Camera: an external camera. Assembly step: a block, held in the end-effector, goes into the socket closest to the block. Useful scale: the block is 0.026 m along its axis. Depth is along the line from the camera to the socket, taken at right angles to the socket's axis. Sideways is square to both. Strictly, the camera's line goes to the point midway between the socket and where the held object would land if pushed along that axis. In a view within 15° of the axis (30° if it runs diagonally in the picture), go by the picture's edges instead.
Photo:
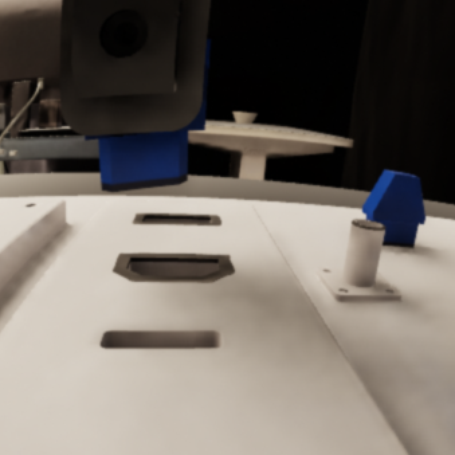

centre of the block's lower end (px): [144, 181]
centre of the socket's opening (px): [172, 266]
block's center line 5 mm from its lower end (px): [143, 156]
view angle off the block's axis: 73 degrees
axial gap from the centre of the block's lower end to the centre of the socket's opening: 15.8 mm
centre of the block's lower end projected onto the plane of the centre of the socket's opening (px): [142, 260]
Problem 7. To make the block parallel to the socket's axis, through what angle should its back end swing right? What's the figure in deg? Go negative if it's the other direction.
5
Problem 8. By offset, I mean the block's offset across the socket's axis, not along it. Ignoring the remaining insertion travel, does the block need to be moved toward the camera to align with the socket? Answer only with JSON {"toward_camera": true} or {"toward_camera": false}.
{"toward_camera": true}
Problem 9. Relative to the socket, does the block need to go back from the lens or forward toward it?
Forward toward the lens, 3.3 mm.
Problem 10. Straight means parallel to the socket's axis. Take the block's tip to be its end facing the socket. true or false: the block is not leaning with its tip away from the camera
false
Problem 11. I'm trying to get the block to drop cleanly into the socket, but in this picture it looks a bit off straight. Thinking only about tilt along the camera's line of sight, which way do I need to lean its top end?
Away from the camera
